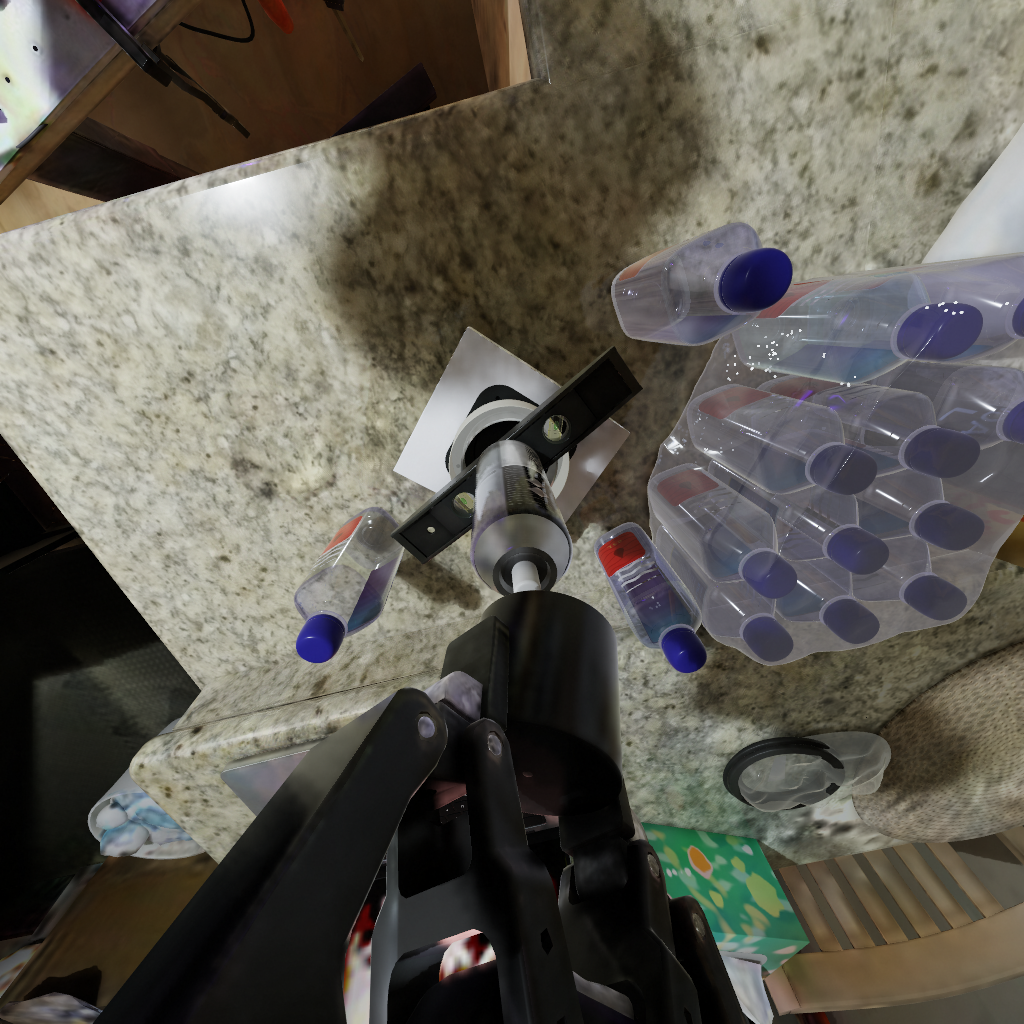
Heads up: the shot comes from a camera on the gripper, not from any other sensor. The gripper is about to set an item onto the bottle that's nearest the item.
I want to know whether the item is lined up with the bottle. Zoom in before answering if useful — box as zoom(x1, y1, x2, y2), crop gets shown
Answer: zoom(410, 550, 650, 790)
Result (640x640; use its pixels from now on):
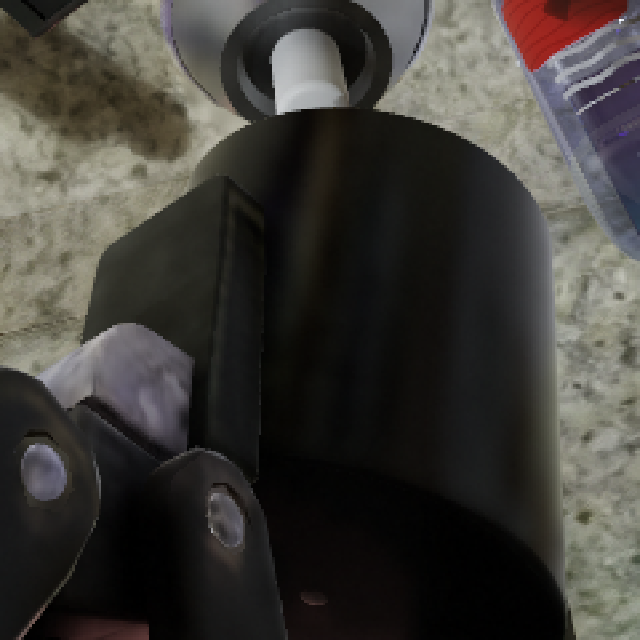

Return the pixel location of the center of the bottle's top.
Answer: (314, 115)

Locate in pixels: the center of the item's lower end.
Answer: (361, 243)

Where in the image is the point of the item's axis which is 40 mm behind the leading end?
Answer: (322, 535)

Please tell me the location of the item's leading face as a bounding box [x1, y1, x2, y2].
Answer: [181, 106, 552, 358]

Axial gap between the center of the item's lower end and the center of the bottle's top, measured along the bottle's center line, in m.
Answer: 0.0278 m

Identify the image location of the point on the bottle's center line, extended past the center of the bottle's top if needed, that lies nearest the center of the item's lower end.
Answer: (332, 235)

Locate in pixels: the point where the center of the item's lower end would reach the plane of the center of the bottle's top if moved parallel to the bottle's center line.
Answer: (339, 122)

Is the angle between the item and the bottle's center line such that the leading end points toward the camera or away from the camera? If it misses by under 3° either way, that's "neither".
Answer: toward

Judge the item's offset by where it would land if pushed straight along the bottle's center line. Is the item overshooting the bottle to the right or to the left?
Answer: right

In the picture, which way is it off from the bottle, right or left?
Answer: right

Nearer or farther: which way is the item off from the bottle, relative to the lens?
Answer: Farther

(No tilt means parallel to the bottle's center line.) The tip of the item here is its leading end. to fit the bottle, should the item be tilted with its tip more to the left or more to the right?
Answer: left

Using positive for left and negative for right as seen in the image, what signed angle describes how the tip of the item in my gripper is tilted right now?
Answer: -14.5°

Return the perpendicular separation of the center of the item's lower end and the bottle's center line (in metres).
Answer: 0.0044 m
